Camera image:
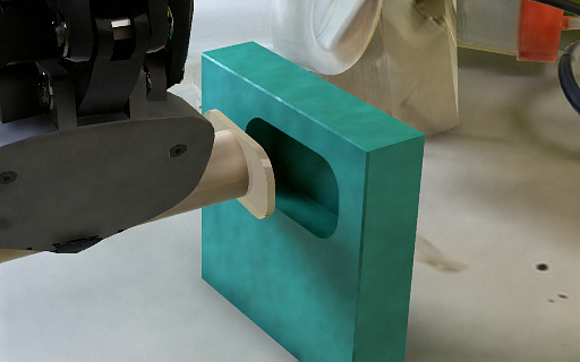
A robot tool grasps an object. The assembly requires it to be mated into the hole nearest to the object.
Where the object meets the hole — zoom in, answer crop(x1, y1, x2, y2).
crop(100, 0, 400, 300)
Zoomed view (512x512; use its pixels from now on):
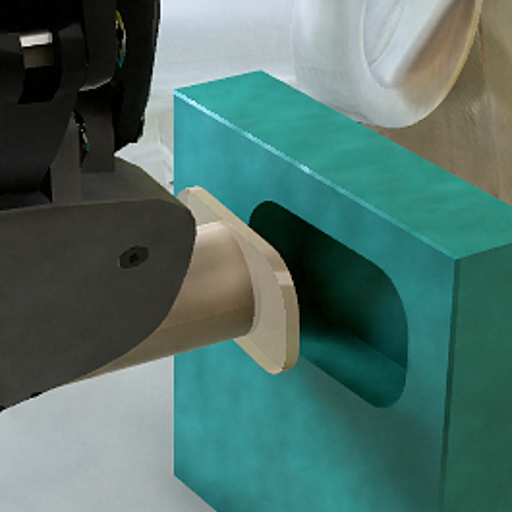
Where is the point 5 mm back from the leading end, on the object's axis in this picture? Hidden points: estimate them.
(211, 283)
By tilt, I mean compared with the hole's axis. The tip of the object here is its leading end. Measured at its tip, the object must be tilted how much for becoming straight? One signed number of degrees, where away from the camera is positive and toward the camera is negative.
+7.5°
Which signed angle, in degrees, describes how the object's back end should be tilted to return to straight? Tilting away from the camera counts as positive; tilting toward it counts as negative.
-7.5°
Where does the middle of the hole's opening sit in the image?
(323, 302)
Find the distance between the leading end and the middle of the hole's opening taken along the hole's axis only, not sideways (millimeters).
6 mm
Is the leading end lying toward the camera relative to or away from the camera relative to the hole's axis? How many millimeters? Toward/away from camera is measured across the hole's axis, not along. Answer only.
away, 12 mm
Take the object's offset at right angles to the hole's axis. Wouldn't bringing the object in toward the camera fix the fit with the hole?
Yes
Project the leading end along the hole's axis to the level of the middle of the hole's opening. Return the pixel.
(269, 268)
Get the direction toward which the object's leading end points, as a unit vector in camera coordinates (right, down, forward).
[0.88, -0.24, 0.42]
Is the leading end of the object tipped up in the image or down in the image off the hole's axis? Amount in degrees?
down, 1.2 deg
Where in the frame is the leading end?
(240, 276)
